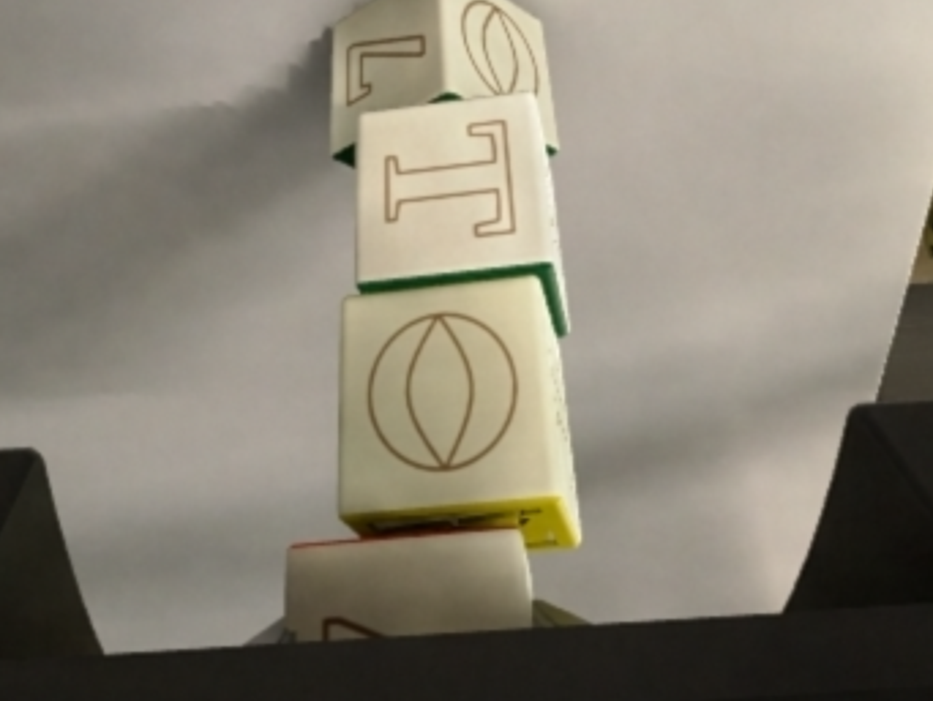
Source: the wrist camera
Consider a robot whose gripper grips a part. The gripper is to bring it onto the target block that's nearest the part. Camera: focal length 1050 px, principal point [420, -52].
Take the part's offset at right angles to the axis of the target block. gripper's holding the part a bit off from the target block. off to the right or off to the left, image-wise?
to the left

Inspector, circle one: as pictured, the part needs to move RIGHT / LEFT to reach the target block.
Right
